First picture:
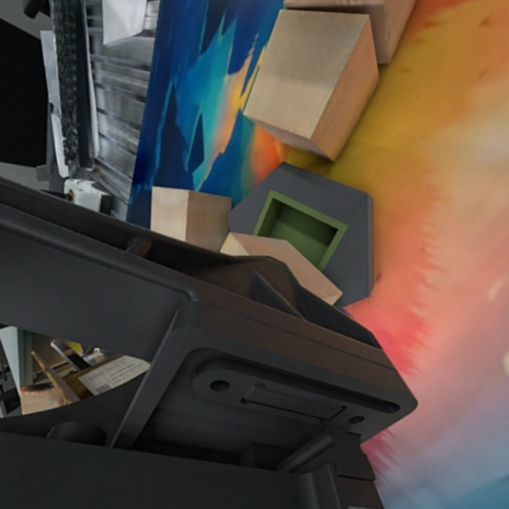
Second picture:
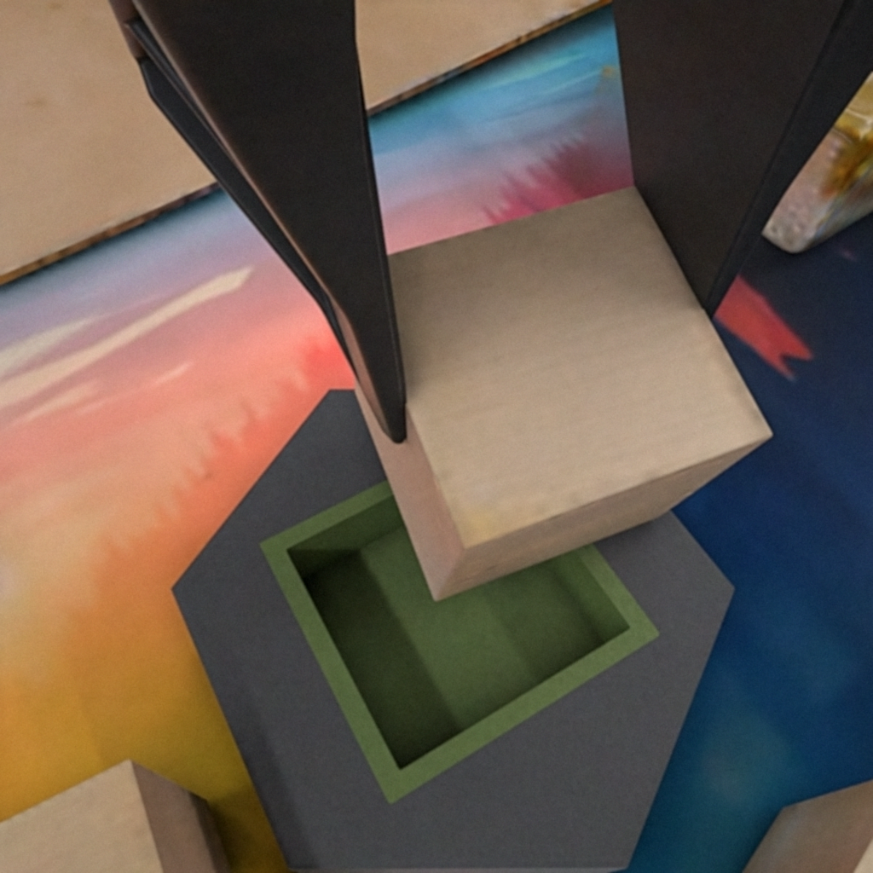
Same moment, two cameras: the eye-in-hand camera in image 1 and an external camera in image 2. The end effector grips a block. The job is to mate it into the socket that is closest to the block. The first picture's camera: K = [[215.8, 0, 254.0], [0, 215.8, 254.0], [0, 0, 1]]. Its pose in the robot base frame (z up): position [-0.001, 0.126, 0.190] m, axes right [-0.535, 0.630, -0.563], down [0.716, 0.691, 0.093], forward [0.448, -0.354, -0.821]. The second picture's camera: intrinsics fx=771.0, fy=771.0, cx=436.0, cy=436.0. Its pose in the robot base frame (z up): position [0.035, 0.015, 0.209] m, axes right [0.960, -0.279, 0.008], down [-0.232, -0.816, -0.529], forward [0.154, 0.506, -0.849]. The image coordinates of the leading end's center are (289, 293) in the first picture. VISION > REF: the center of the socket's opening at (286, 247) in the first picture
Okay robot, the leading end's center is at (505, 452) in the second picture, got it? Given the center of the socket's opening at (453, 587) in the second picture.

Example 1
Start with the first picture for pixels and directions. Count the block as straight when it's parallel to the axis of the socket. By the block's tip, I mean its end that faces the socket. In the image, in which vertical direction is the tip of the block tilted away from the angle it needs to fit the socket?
Down
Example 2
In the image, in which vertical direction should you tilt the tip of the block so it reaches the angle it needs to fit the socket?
Up
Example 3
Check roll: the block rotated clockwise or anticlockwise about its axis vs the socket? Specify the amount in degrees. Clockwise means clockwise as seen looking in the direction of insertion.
Clockwise, 9 degrees
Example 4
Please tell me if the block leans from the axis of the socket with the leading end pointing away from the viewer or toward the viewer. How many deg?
Toward, 6 degrees
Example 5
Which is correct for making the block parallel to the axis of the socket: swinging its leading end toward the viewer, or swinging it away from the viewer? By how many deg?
Away, 6 degrees
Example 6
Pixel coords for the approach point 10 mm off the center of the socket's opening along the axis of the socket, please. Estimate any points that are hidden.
(280, 248)
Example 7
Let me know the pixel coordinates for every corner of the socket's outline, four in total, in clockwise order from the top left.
(272, 197), (338, 229), (299, 299), (246, 261)
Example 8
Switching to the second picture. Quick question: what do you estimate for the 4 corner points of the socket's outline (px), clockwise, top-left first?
(285, 549), (496, 442), (631, 628), (399, 771)
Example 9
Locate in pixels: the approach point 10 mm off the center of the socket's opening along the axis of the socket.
(454, 571)
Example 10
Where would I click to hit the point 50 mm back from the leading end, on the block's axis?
(549, 366)
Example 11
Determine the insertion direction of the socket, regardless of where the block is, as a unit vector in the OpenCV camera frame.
[-0.01, 0.53, 0.85]
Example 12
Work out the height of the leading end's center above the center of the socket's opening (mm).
8 mm
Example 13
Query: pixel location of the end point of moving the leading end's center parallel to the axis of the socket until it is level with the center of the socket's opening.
(502, 467)
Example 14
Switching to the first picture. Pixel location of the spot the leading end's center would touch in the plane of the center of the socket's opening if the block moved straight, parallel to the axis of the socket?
(293, 291)
